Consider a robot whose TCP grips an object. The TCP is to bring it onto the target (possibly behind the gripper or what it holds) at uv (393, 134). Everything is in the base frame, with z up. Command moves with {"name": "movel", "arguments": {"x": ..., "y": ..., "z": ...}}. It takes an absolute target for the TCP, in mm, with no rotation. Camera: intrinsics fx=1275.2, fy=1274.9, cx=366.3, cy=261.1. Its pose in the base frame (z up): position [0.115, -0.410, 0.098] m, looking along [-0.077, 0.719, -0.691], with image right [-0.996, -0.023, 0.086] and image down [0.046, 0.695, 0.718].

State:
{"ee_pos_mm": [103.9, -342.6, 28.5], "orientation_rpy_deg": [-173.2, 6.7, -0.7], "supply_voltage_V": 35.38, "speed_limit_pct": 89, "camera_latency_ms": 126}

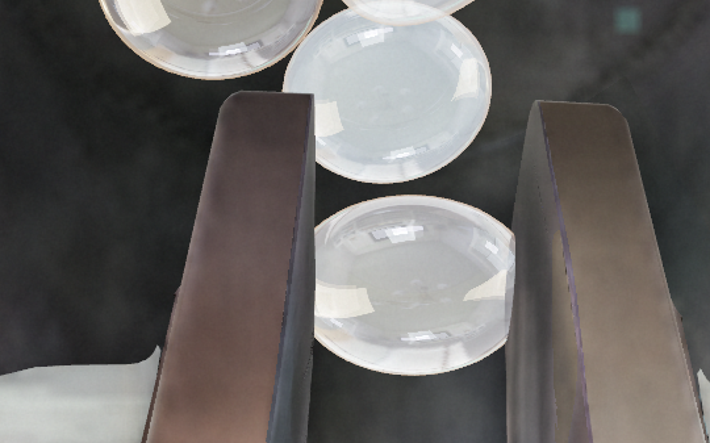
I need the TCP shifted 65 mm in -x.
{"name": "movel", "arguments": {"x": 38.9, "y": -342.6, "z": 28.5}}
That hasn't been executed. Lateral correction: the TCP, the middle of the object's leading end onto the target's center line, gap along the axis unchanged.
{"name": "movel", "arguments": {"x": 104.0, "y": -342.7, "z": 28.5}}
